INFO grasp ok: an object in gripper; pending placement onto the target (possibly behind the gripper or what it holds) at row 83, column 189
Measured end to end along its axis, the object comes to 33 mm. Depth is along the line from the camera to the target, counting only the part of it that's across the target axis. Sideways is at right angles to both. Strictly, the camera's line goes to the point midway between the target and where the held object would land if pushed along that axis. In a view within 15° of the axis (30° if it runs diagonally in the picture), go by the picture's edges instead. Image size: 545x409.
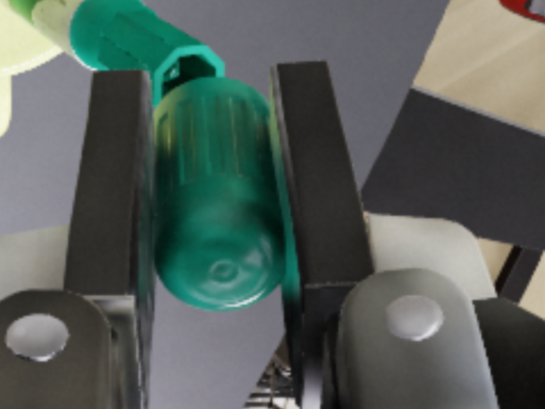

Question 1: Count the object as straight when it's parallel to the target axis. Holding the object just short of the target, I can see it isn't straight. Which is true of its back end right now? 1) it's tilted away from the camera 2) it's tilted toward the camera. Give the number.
2

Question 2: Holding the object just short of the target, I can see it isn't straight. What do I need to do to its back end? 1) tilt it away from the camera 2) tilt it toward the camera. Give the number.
1

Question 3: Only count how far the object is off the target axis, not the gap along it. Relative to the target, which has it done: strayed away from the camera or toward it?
toward

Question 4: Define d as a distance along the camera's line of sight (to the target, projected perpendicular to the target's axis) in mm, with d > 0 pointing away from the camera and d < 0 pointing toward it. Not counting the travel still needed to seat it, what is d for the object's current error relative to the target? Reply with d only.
-5

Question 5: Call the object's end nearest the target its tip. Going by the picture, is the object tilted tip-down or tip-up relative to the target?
tip-up

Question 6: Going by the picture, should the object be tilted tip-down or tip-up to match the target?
tip-down

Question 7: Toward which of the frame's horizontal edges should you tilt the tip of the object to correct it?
Toward the bottom edge

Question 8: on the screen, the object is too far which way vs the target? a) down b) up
a

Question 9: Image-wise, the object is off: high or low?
Low

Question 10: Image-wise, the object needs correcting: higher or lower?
Higher
